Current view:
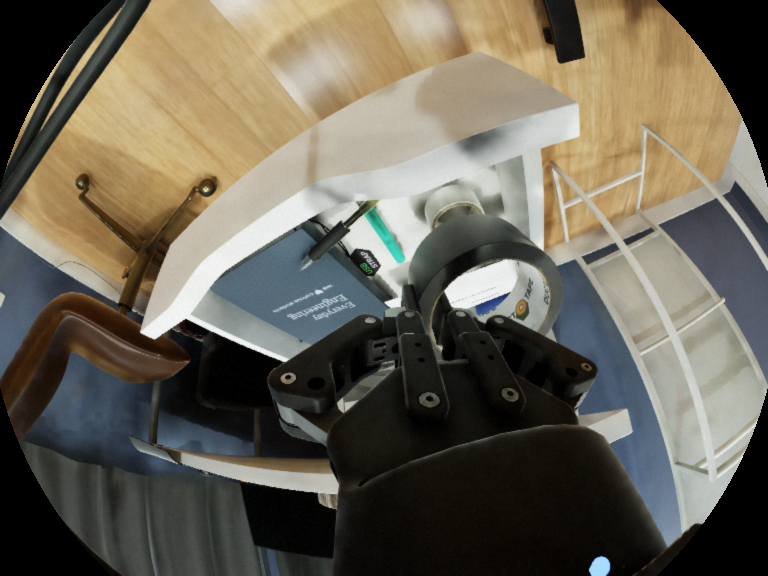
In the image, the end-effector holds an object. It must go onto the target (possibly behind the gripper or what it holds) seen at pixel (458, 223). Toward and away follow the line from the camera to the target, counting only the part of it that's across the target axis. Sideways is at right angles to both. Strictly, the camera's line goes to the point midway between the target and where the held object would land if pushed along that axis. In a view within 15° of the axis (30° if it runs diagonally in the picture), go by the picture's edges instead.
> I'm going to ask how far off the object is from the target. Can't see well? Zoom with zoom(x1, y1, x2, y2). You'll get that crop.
zoom(370, 160, 590, 380)
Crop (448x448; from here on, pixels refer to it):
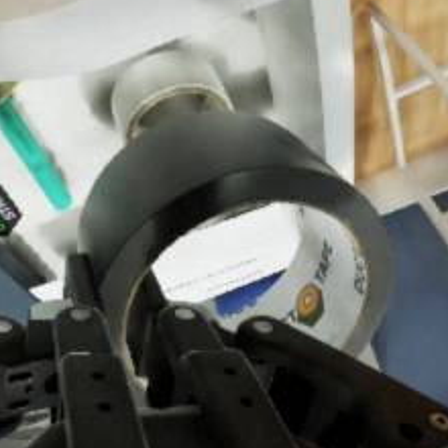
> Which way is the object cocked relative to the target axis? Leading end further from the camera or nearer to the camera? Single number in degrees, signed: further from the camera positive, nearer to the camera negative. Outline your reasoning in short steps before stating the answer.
If it were straight, the object would be seen about 59° from end-on
It's seen about 35° from end-on
Its back end leans 59 - 35 = 24° nearer to the camera, so its leading end points further from the camera
Answer: 24
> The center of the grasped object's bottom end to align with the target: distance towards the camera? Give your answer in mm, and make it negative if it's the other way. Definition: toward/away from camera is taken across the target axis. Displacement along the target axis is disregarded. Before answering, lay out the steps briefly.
Leading end at (208, 236), target at (179, 130)
Gap along the axis ≈ 48.4 mm
Pushed straight on, it lands at (173, 142)
Its miss has a component of 8.7 px further from the camera
Scale that way ≈ 1.61 px/mm
Offset = 8.7 / 1.61 = 5.4 mm
Answer: 5.4
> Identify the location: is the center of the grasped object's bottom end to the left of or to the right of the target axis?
Left
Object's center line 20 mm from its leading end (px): (224, 266)
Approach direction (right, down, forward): [-0.12, -0.83, 0.54]
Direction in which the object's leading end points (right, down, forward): [-0.01, -0.54, 0.84]
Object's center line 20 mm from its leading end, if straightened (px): (224, 282)
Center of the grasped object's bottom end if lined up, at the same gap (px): (217, 224)
